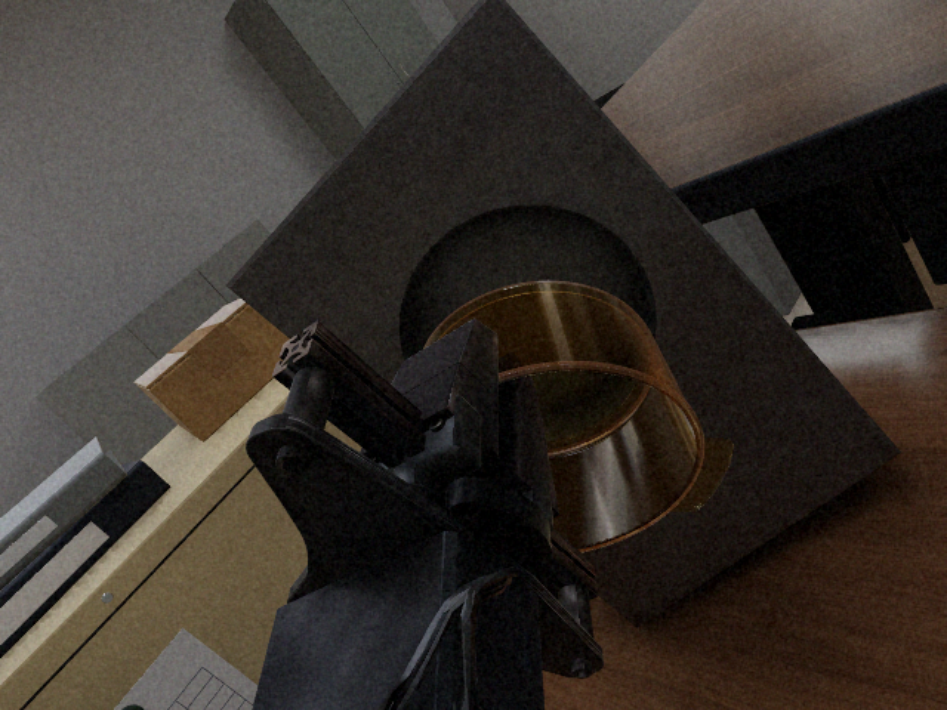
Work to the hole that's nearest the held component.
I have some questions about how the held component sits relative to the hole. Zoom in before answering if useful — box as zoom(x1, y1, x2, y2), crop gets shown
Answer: zoom(240, 70, 770, 600)
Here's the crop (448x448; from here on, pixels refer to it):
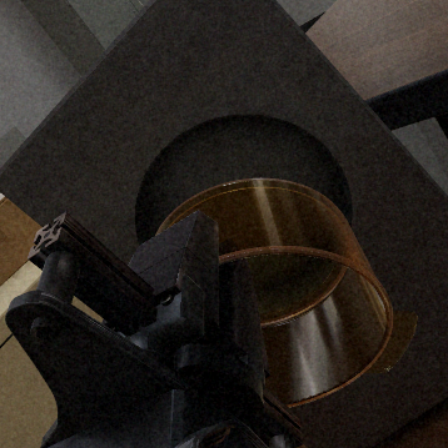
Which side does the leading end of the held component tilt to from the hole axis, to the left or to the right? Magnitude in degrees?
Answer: left, 1.2°
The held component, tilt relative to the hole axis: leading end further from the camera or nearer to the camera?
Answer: nearer
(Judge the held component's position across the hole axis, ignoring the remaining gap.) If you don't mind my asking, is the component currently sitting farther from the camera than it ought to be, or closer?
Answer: farther
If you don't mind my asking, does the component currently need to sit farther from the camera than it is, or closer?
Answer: closer
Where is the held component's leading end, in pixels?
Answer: (250, 259)
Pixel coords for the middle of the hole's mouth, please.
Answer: (243, 222)
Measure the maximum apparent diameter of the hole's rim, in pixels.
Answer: 218 px
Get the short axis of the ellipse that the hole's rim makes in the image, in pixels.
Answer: 199 px
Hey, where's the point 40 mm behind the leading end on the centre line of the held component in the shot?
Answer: (264, 341)
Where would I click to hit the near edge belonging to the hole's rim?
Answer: (227, 115)
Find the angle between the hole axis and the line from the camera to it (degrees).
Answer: 22.9°
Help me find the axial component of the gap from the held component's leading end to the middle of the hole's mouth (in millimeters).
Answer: 13.0 mm
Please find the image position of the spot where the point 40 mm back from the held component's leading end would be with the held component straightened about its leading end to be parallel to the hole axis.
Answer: (258, 314)
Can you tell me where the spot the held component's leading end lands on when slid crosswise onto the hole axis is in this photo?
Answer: (244, 235)
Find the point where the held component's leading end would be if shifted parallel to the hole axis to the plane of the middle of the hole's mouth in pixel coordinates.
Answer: (248, 245)
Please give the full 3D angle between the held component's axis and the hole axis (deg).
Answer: 17.7°
